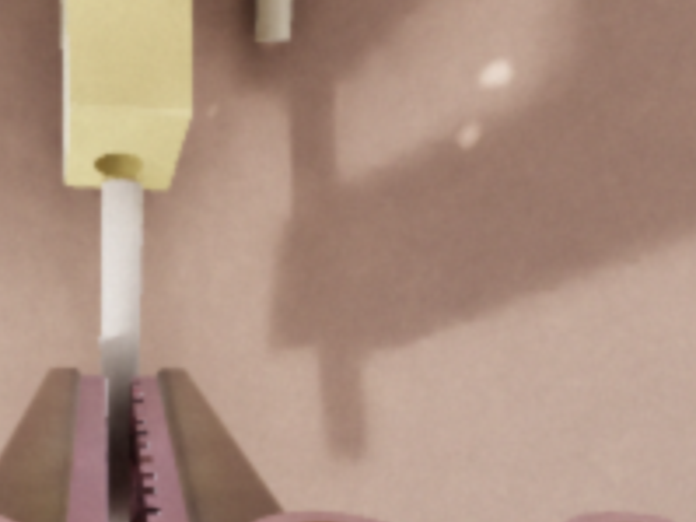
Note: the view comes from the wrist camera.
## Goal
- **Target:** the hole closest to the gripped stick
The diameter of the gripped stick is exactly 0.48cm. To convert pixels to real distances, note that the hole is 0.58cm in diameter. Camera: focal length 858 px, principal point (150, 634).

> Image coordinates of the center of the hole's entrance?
(119, 165)
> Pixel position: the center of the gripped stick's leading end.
(122, 184)
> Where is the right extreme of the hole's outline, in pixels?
(144, 165)
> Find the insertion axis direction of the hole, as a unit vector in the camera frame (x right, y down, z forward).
[-0.01, -1.00, -0.06]
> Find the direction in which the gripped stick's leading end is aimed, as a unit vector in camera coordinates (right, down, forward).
[0.02, -0.96, -0.29]
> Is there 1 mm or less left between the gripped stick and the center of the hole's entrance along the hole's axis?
Yes
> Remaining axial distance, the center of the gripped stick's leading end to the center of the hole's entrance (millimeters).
0.9 mm
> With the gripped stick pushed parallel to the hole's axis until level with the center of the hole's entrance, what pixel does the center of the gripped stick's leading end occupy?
(122, 177)
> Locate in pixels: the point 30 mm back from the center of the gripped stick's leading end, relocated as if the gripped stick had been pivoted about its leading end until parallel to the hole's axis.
(125, 440)
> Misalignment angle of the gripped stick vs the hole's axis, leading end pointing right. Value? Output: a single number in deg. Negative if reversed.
2
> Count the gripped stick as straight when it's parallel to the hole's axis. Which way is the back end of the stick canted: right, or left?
It's canted left.
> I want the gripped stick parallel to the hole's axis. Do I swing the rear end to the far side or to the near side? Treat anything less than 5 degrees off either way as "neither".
Near side
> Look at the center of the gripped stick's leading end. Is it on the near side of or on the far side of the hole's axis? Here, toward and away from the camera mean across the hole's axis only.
Far side
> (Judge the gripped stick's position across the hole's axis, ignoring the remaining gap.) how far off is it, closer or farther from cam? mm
farther, 2.8 mm
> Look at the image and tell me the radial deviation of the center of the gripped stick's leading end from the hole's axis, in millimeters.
2.9 mm
